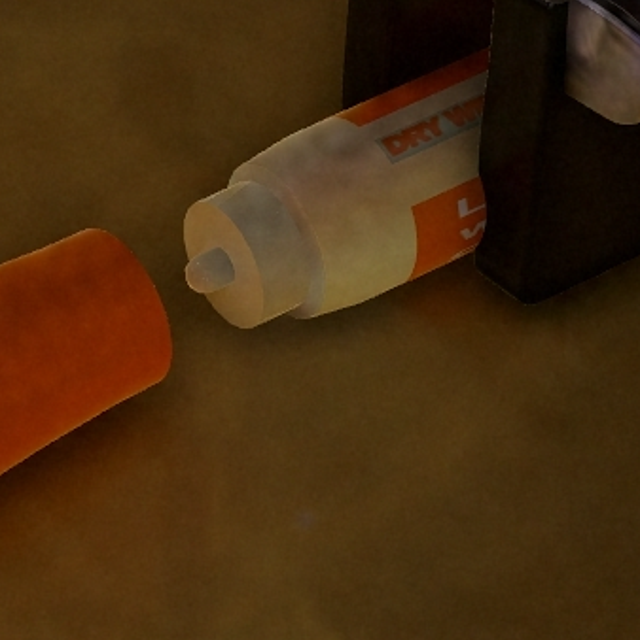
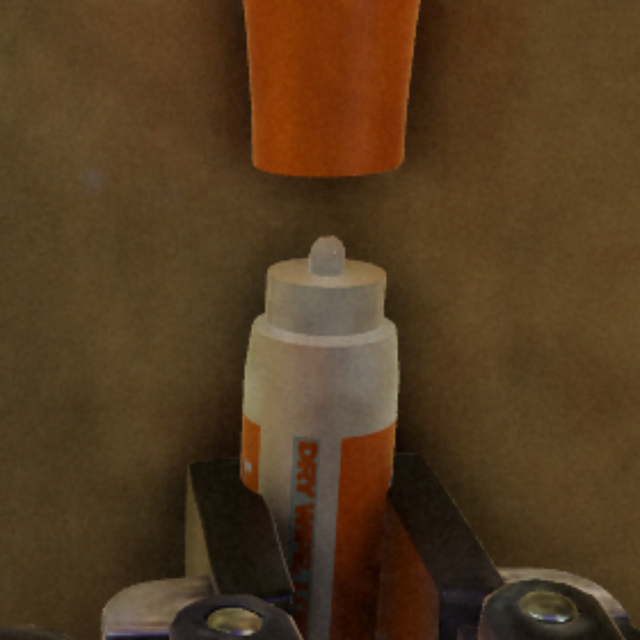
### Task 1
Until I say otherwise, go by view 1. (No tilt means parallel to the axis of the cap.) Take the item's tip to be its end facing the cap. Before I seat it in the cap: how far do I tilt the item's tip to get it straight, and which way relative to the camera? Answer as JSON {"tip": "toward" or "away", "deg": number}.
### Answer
{"tip": "toward", "deg": 1.6}
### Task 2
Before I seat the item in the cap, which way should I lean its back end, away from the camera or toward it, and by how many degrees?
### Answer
Away from the camera, by 1.6 degrees.
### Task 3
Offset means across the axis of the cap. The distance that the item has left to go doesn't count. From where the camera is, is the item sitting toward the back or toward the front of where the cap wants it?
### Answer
back
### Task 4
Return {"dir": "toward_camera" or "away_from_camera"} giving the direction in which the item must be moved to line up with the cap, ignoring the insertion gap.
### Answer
{"dir": "toward_camera"}
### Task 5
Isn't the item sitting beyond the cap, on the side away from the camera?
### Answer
Yes
